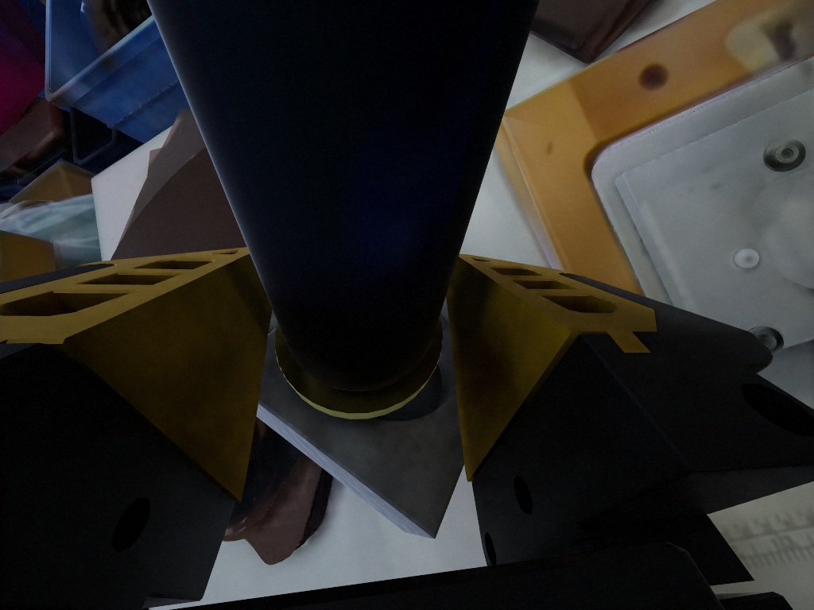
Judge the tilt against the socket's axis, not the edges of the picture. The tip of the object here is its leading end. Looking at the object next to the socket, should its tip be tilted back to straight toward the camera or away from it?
Its tip should be tilted back toward the camera.

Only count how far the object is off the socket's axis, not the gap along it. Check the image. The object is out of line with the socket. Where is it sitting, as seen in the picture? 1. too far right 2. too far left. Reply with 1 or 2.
2

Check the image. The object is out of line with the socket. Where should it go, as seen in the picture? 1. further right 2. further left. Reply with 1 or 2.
1

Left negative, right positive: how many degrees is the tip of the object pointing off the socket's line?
3.5°

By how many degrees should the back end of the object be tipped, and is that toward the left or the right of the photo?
3.5°, toward the right.

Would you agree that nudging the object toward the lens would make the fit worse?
Yes

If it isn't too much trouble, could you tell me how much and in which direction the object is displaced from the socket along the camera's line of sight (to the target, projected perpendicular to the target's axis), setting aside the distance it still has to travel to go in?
4.3 mm toward the camera
